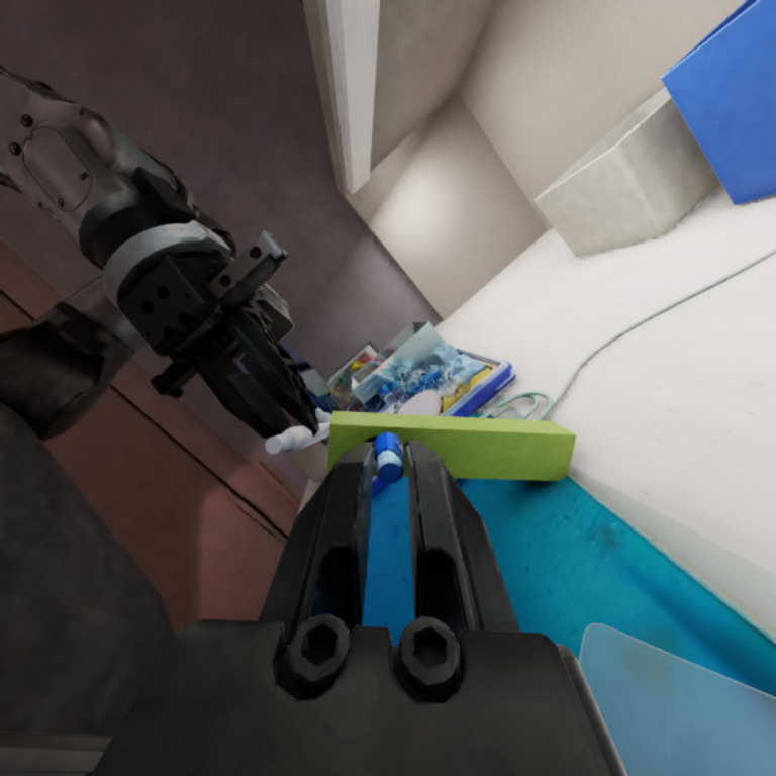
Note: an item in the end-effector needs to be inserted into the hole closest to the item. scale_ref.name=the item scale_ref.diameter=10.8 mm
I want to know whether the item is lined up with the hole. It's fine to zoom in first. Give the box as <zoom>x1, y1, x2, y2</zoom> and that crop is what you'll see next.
<zoom>340, 390, 450, 500</zoom>
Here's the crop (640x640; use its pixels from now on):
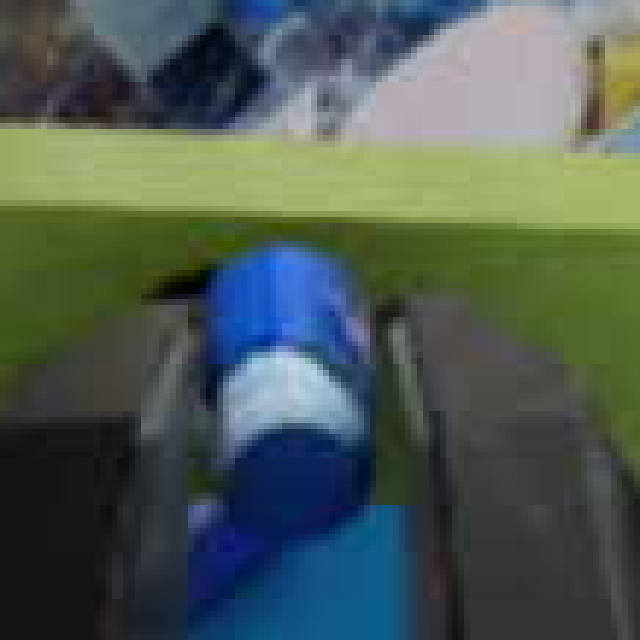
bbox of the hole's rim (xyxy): [125, 266, 309, 437]

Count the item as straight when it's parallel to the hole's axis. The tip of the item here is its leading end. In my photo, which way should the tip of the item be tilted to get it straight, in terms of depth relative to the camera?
Away from the camera
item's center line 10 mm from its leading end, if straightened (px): (296, 385)
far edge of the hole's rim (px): (233, 437)
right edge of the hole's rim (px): (308, 335)
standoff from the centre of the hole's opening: 5.4 mm

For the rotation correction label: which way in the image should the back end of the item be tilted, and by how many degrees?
Right, 4°
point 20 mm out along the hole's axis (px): (237, 495)
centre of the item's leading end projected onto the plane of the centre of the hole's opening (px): (274, 288)

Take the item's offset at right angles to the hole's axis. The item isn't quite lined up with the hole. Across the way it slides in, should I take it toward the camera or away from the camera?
away

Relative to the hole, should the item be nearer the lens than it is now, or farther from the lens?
Farther
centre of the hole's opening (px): (217, 353)
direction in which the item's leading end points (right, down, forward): [-0.04, -0.29, 0.96]
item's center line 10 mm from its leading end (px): (288, 397)
